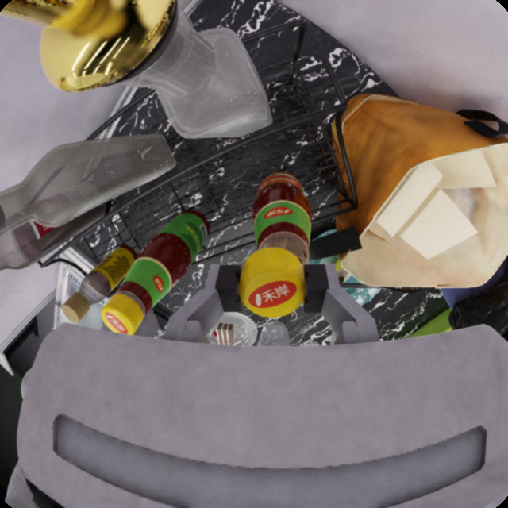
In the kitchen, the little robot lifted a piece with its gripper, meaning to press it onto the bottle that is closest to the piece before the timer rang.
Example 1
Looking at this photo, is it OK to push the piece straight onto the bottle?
No. Move the piece 0.0057 m right. Then slide it straight on.
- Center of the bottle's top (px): (283, 272)
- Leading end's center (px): (272, 274)
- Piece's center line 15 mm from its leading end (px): (272, 292)
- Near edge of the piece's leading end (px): (272, 246)
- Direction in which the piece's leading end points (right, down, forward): [0.08, -0.47, 0.88]
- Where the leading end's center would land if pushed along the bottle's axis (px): (272, 271)
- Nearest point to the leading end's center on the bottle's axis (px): (283, 275)
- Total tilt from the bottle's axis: 1.0°
